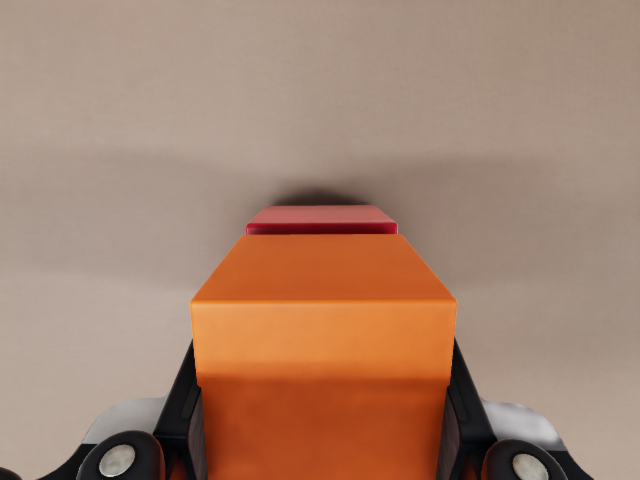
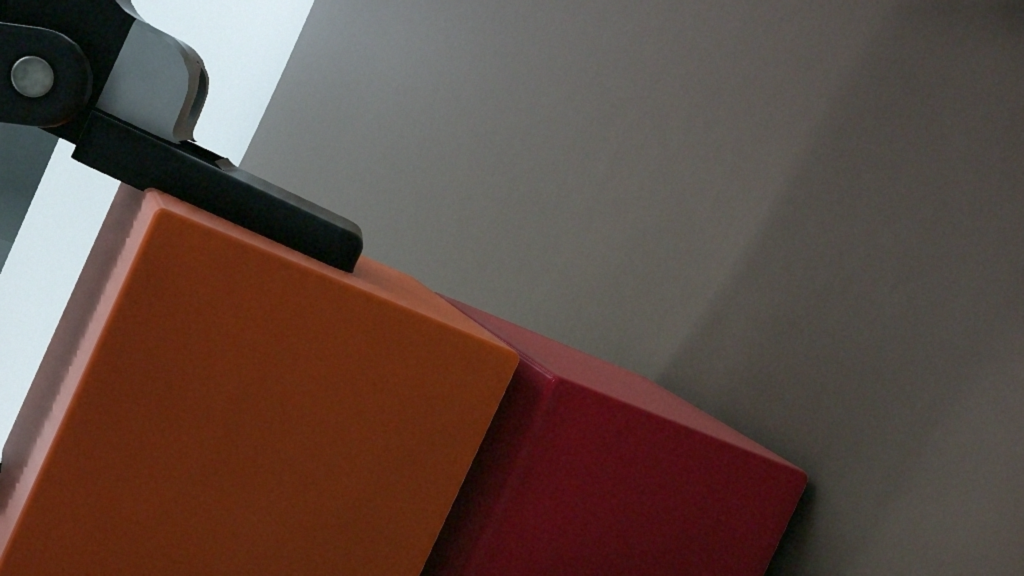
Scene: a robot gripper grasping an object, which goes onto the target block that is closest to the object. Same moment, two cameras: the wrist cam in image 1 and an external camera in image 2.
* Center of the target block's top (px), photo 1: (322, 296)
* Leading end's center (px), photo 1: (322, 308)
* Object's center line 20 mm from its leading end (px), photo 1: (322, 340)
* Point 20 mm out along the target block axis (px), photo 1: (323, 321)
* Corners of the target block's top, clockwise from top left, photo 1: (244, 223), (399, 222), (394, 363), (250, 365)
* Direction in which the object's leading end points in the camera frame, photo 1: [0.00, -0.26, 0.97]
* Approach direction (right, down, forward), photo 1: [-0.01, -0.20, 0.98]
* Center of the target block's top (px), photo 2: (415, 473)
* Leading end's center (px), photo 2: (394, 460)
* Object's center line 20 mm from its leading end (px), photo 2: (271, 418)
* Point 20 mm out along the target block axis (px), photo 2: (294, 435)
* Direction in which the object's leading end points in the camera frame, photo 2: [0.83, 0.36, 0.42]
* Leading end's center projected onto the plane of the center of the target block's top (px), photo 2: (409, 465)
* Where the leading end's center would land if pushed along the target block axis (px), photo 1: (321, 305)
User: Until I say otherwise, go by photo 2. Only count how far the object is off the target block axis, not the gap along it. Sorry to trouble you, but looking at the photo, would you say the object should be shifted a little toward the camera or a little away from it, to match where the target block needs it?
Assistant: toward
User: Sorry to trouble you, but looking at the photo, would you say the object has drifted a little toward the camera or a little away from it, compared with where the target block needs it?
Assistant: away
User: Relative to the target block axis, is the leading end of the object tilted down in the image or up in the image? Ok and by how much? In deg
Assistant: 1 deg down
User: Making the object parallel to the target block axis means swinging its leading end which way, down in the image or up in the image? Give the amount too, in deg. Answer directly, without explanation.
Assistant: 1 deg up
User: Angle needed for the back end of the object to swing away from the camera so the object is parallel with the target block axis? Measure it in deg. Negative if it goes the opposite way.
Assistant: -3
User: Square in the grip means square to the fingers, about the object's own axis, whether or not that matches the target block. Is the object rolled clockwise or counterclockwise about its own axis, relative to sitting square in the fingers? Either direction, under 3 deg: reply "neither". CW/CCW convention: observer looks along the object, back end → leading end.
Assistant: neither
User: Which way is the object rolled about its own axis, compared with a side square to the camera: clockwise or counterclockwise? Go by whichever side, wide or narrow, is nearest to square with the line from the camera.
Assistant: Clockwise
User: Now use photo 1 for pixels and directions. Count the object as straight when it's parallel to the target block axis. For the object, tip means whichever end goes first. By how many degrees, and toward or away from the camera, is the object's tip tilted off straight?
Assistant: 3 degrees, toward the camera.
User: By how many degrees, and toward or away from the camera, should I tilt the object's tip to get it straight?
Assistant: 3 degrees, away from the camera.
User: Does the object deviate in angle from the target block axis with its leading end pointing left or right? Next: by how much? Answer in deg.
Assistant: 1 deg right
